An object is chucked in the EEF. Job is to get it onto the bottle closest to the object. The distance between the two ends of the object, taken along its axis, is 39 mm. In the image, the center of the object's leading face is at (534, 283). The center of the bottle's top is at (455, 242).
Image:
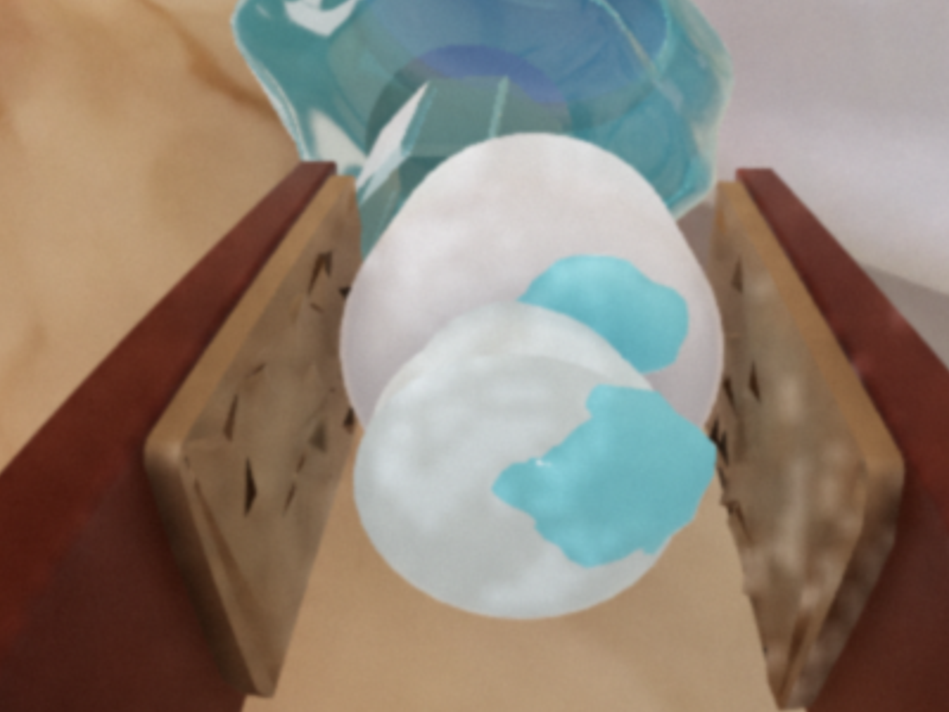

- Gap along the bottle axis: 7.0 mm
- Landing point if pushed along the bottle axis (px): (536, 246)
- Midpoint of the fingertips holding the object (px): (534, 286)
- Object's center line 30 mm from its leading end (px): (528, 429)
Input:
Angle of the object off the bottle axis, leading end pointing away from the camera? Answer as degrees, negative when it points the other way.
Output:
16
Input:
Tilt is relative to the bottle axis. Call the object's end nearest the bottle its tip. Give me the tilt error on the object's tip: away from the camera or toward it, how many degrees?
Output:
Away from the camera, 16°
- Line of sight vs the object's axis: 19°
